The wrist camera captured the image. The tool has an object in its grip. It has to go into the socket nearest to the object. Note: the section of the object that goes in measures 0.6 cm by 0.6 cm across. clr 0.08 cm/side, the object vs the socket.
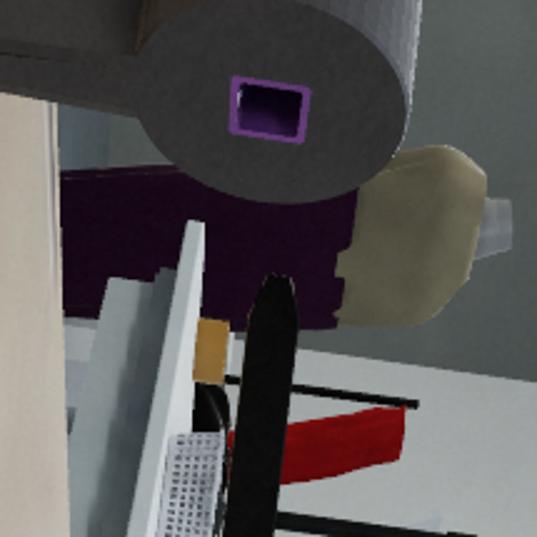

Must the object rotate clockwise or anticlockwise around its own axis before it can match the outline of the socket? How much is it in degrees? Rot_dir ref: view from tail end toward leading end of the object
Clockwise, 2°
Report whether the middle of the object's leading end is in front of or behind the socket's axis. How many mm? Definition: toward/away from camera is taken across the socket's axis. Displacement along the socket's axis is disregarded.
In front, 1.7 mm
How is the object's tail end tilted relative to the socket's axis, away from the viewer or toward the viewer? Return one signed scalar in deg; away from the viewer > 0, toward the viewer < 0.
4
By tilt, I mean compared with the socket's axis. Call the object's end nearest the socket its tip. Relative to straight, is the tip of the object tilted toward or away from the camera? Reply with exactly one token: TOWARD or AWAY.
TOWARD
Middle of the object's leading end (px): (279, 280)
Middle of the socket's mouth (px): (268, 110)
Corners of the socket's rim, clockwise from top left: (239, 82), (303, 92), (296, 138), (236, 128)
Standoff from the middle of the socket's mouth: 22.2 mm
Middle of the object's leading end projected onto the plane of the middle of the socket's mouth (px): (299, 105)
